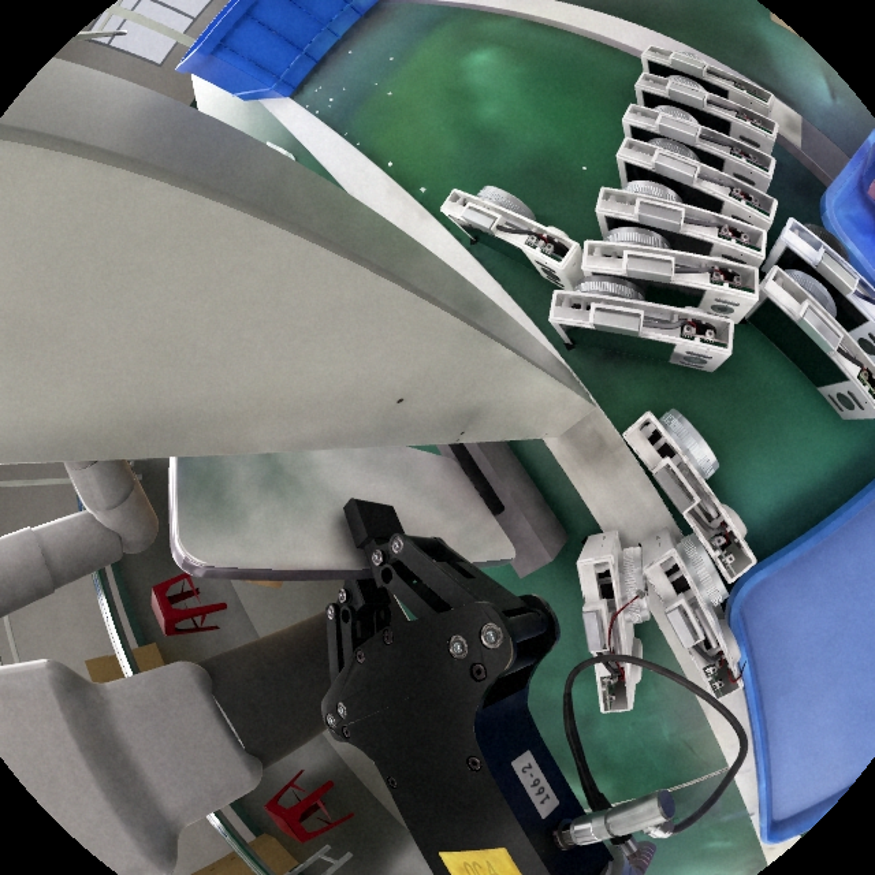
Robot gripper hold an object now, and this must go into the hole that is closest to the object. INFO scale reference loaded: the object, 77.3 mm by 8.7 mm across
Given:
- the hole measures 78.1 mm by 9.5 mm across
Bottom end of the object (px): (482, 509)
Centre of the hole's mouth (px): (467, 462)
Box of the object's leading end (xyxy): [451, 463, 517, 559]
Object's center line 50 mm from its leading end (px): (426, 502)
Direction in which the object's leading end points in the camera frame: [0.65, 0.21, 0.73]
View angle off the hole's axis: 25 deg
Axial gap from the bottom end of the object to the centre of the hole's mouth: 12.1 mm
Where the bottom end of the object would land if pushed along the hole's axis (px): (489, 505)
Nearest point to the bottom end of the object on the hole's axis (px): (458, 463)
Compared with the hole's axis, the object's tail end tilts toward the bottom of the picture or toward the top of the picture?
Up
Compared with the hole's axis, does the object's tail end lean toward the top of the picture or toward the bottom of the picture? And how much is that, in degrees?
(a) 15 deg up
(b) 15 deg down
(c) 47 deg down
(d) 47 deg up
a
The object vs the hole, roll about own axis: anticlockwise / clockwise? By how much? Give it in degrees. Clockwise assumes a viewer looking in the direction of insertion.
Anticlockwise, 9 deg
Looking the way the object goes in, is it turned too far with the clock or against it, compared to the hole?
Against it
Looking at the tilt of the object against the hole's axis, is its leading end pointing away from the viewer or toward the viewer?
Toward
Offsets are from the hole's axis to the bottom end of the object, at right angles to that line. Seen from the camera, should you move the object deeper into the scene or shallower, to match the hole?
Deeper
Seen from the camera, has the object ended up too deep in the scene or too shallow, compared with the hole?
Too shallow
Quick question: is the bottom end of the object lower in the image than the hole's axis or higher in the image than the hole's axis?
Lower
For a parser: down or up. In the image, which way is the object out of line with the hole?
down
